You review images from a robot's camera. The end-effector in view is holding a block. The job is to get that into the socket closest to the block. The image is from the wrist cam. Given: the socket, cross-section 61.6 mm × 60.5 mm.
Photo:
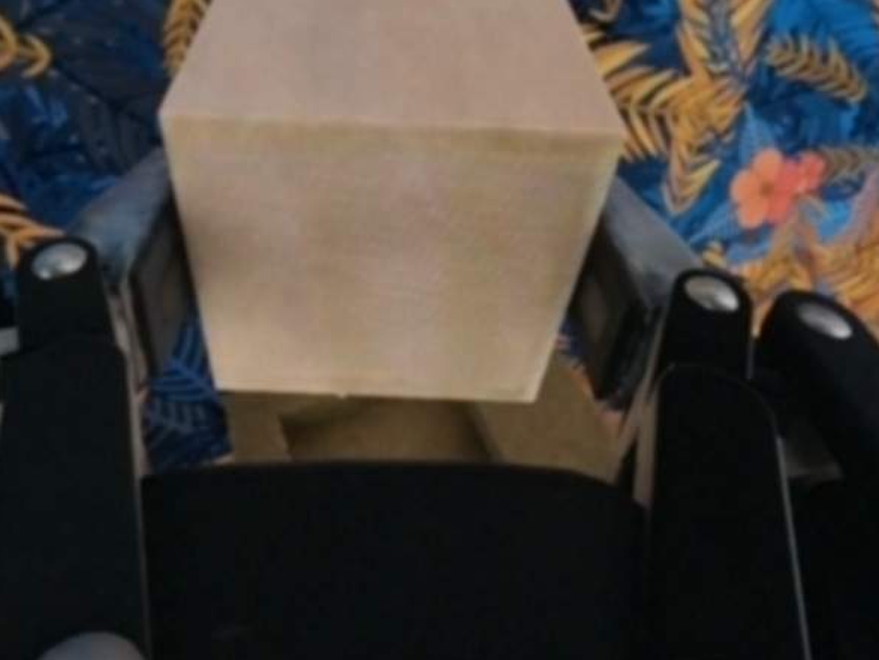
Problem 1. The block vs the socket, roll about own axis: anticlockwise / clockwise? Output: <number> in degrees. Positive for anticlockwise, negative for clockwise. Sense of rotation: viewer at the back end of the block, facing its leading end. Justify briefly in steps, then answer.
Across its leading end, its midline runs from x=241, y=277 to x=513, y=288
Matched to the socket, that would run from x=241, y=312 to x=500, y=256
So it's rolled about 20° clockwise
=> -20
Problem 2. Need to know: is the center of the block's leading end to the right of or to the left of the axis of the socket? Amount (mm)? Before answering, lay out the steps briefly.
Leading end at x=378, y=283, socket at x=397, y=466
Gap along the axis ≈ 81.8 mm
Pushed straight in, it lands at x=399, y=464
Its miss has a component of 1.8 px to the right
Scale that way ≈ 3.32 px/mm
Offset = 1.8 / 3.32 = 0.5 mm
=> right, 0.5 mm
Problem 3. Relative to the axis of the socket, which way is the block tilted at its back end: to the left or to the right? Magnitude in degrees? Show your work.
Leading end at x=378, y=283
50 mm back along its center line: x=390, y=77
If it were straight, that would be at x=354, y=81
The difference has a component of 36.5 px to the right
At about 6.0 px/mm, that's 36.5 / 6.0 = 6.1 mm
Its back end leans asin(6.1 / 50) = 7° that way, so its leading end points to the left
=> right, 7 deg
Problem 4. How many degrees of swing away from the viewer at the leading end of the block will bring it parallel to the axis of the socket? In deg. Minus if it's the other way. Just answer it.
1
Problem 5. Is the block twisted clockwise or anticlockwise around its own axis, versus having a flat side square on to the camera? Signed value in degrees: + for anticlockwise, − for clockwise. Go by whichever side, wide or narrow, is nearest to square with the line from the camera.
1
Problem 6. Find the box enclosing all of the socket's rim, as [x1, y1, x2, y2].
[276, 358, 538, 608]
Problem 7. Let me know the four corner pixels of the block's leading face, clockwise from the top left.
x=261, y=192, x=498, y=203, x=534, y=403, x=214, y=390
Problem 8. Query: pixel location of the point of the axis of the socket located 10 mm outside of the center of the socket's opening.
x=395, y=450
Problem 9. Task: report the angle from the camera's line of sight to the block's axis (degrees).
43 deg
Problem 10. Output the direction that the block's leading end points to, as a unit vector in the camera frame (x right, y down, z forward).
[-0.04, 0.74, 0.68]
